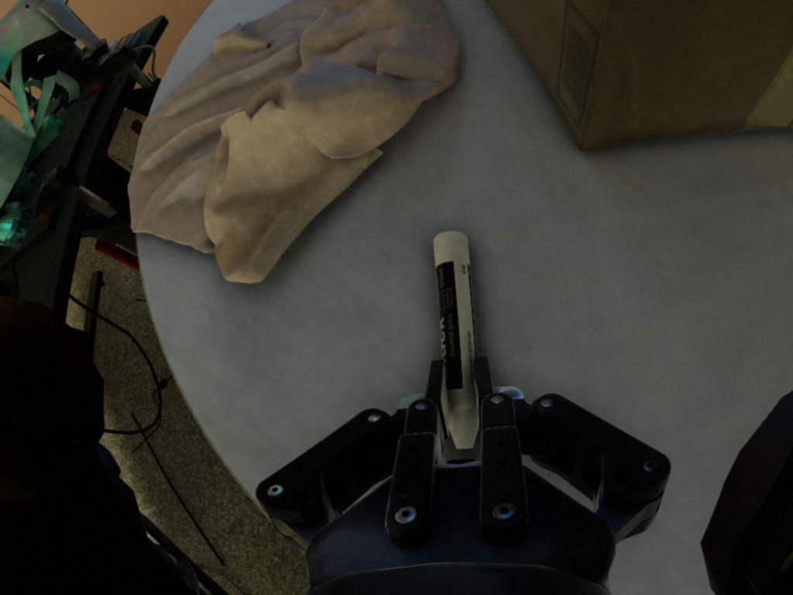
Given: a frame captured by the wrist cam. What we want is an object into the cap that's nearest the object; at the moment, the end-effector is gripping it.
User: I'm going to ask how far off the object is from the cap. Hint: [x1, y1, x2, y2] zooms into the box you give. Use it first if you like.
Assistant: [360, 310, 520, 470]
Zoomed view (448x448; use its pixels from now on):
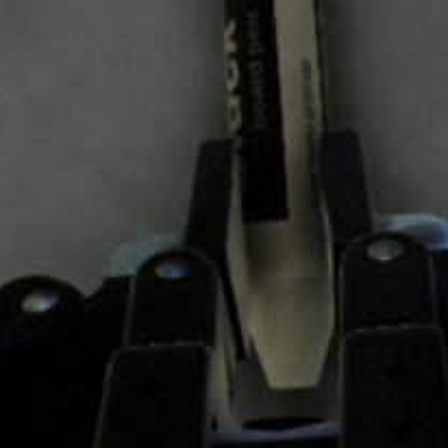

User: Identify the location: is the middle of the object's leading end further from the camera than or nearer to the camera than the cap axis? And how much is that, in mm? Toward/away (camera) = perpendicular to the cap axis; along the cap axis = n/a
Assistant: Can't tell exactly from this view: probably between 9.0 mm nearer and 5.0 mm further. I'd look again from closer, or from another side.

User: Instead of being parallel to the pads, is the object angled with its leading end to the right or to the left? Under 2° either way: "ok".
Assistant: ok

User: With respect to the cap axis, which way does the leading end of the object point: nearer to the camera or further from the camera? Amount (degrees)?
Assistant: 0°
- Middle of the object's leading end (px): [293, 386]
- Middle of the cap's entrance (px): [284, 423]
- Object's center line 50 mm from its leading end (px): [278, 103]
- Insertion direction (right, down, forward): [0.03, 0.95, -0.31]
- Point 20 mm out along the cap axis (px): [280, 311]
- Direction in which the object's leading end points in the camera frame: [0.03, 0.95, -0.32]
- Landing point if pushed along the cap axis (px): [295, 424]
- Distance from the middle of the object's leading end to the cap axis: 2.8 mm
